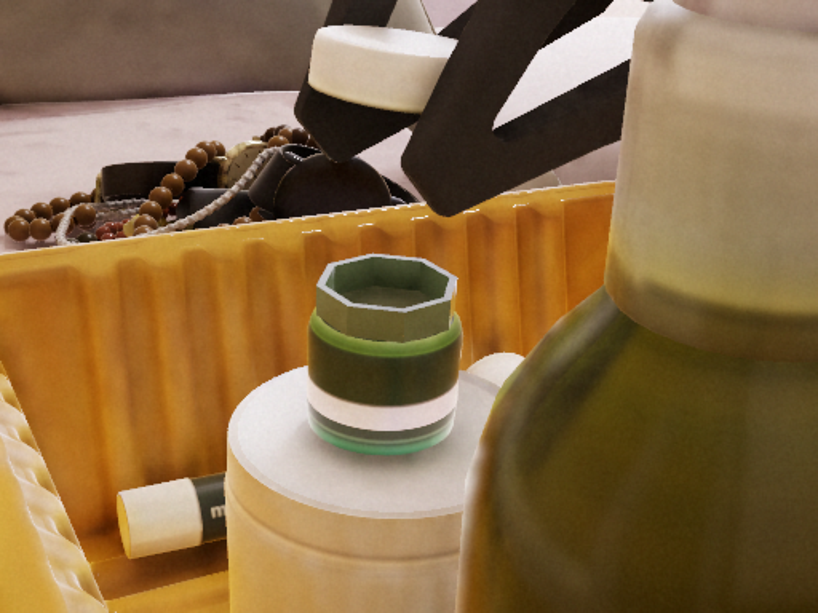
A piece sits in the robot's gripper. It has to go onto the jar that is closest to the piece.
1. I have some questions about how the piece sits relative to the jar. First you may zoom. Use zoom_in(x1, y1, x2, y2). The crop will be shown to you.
zoom_in(200, 0, 660, 460)
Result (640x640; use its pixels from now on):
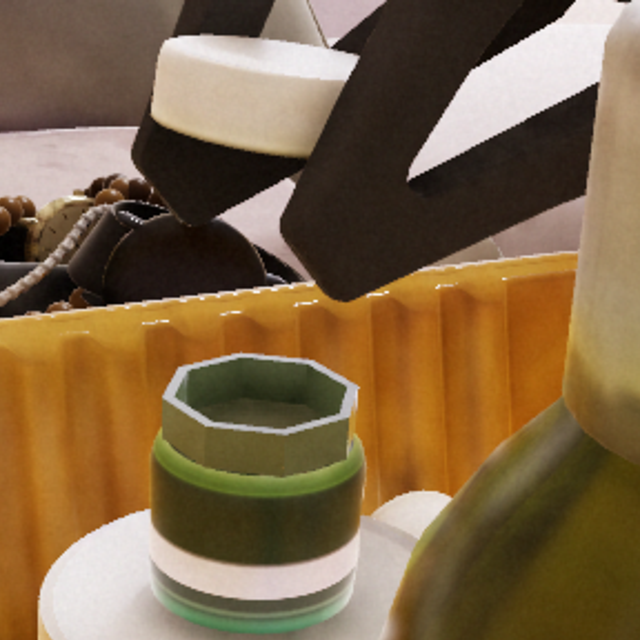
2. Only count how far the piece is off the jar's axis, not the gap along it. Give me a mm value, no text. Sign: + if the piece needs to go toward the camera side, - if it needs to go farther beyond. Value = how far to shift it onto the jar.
2.9
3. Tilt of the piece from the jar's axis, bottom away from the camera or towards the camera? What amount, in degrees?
towards, 4°
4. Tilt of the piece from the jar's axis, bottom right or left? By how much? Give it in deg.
left, 5°
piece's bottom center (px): (276, 133)
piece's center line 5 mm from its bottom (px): (282, 93)
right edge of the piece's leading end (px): (403, 149)
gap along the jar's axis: 34.2 mm
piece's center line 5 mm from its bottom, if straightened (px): (278, 93)
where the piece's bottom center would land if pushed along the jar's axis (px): (268, 381)
